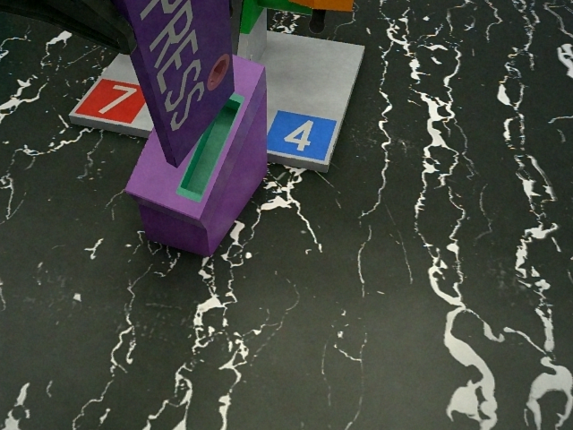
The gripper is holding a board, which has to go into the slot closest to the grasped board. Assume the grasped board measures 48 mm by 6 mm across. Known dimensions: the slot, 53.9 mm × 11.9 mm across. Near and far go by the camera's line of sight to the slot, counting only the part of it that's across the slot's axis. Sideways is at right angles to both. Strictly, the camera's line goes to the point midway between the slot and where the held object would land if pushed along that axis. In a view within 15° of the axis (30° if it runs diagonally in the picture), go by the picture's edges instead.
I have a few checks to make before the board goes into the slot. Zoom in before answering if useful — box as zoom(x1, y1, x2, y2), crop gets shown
zoom(10, 0, 330, 320)
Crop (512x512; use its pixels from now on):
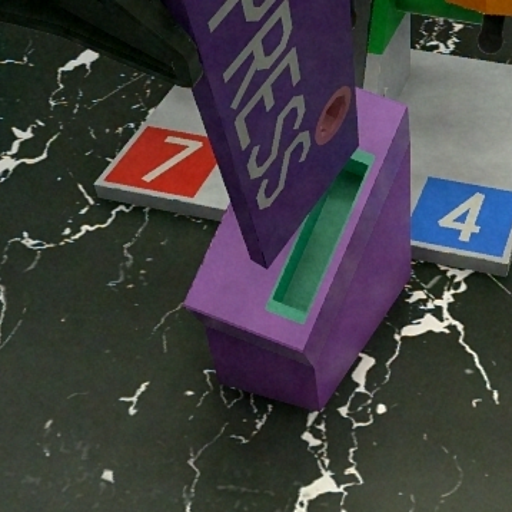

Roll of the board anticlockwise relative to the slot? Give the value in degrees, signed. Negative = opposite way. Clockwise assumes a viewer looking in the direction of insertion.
-10

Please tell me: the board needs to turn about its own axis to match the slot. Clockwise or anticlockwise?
Anticlockwise

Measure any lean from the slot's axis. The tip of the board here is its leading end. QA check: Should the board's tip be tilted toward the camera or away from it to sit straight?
The tip should be tilted 6° away from the camera.

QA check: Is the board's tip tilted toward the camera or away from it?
The tip is tilted 6° toward the camera.

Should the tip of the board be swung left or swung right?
It should be swung right.

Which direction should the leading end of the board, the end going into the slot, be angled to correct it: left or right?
right

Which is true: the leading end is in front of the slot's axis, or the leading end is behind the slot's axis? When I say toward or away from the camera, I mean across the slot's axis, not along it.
In front

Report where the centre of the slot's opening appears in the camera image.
(321, 231)

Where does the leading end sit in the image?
(306, 201)

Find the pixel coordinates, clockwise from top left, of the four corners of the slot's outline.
(335, 152), (369, 165), (305, 312), (271, 299)

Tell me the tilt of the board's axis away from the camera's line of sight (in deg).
28

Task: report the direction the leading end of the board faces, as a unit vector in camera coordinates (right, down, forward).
[-0.05, 0.33, 0.94]

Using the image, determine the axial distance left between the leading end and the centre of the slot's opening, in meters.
0.0336

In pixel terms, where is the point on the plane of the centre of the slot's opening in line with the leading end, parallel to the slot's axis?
(320, 236)
